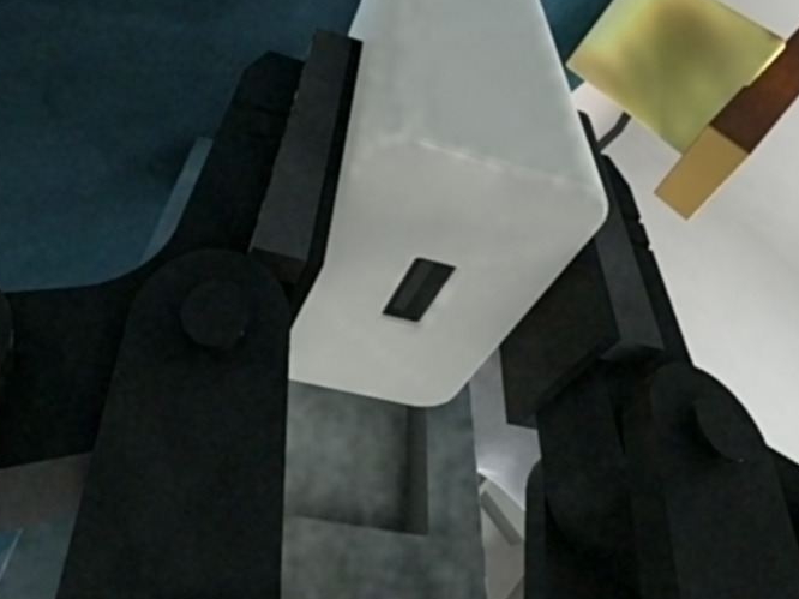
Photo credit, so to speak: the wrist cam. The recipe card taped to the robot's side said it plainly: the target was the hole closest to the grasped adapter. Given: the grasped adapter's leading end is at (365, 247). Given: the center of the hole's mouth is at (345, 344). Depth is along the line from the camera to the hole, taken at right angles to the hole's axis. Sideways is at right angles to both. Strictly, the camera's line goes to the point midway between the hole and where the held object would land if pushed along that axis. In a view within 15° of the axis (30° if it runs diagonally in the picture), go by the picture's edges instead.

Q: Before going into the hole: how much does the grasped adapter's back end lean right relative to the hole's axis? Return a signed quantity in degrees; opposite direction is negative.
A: +1
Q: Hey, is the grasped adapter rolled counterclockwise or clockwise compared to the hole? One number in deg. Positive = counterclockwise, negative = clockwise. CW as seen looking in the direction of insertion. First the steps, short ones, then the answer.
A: Across its leading end, its midline runs from (297, 229) to (430, 263)
Matched to the hole, that would run from (296, 229) to (430, 263)
So it's rolled about 0°
Answer: 0
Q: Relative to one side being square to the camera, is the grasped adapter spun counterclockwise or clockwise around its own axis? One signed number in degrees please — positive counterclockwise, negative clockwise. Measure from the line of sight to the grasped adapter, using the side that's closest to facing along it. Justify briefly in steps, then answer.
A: Across its leading end, its midline runs from (297, 229) to (430, 263)
Square to the camera, that would run from (304, 211) to (427, 283)
So it's rolled about 19° counterclockwise
Answer: +19
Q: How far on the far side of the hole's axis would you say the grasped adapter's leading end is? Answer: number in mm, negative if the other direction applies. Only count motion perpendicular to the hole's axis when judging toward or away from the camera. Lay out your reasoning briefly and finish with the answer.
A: Leading end at (365, 247), hole at (345, 344)
Gap along the axis ≈ 19.2 mm
Pushed straight in, it lands at (334, 307)
Its miss has a component of 25.7 px farther from the camera
Scale that way ≈ 4.83 px/mm
Offset = 25.7 / 4.83 = 5.3 mm
Answer: +5.3
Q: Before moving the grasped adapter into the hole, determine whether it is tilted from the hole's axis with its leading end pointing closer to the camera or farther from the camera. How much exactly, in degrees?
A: 1° farther
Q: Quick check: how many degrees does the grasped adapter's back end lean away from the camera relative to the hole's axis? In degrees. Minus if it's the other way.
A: -1
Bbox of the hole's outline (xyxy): [220, 211, 429, 537]
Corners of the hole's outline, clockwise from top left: (287, 211), (422, 245), (429, 537), (220, 503)
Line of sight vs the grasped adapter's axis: 39°
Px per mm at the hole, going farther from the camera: 5.1
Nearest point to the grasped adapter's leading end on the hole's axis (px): (378, 284)
